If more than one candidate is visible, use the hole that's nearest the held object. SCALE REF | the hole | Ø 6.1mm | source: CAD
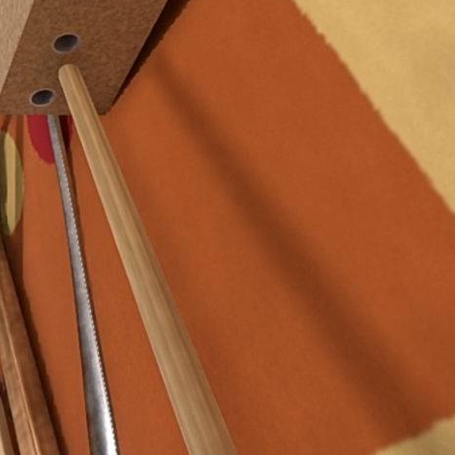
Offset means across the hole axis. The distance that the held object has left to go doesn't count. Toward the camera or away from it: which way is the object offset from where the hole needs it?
Away
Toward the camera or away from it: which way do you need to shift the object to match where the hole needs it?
Toward
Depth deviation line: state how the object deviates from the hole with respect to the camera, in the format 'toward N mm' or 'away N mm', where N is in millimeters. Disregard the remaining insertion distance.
away 3 mm
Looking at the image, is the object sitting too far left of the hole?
Yes
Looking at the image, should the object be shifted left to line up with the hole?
No
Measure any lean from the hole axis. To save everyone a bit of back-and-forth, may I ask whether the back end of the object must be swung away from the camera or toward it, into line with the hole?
Away
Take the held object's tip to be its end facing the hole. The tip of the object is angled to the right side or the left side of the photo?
It is angled to the left side.
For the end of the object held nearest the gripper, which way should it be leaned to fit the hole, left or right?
left
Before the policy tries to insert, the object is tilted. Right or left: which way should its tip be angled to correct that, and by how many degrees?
Right, 2 degrees
